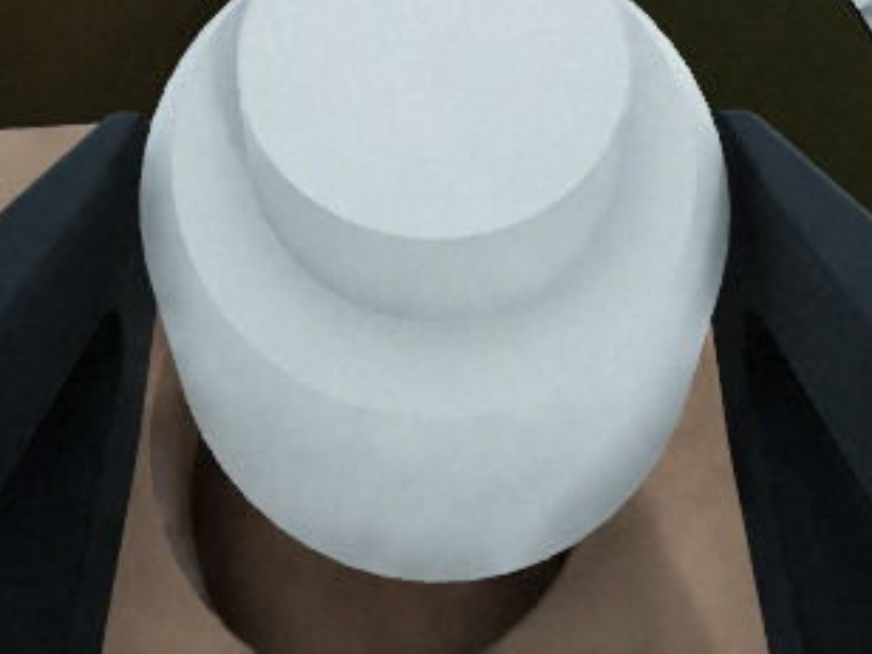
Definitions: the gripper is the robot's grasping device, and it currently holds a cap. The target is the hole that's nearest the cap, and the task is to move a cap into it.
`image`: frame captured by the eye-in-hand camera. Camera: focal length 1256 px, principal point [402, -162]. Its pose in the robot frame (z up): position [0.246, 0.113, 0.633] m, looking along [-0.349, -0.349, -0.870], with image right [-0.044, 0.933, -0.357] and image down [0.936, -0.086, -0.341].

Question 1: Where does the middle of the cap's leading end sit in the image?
[432, 270]
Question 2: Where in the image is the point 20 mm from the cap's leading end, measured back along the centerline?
[430, 149]
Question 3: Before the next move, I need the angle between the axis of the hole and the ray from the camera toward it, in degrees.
20
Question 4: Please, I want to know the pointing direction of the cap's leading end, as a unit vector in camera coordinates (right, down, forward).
[0.03, 0.69, 0.72]
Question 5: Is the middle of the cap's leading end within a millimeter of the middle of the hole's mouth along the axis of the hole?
no
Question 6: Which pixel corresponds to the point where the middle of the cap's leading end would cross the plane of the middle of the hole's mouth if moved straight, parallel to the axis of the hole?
[451, 400]
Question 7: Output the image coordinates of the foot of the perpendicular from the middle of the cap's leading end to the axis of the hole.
[338, 274]
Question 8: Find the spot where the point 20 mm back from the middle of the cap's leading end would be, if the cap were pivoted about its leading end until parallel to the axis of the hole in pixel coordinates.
[415, 150]
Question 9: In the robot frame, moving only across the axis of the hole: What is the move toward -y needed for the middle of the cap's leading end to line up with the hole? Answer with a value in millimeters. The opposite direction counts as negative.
7.7
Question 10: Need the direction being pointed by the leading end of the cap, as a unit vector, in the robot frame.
[0.40, -0.29, -0.87]
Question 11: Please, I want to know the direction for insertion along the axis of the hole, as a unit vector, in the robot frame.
[0.39, -0.23, -0.89]
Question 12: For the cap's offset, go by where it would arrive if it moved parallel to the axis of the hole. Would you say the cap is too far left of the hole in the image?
No
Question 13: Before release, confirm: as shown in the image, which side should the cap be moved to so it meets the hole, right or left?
Left
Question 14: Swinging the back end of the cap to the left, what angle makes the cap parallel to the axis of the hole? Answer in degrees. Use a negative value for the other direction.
3
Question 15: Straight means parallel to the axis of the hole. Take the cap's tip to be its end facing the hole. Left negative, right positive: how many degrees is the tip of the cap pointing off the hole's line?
-3°
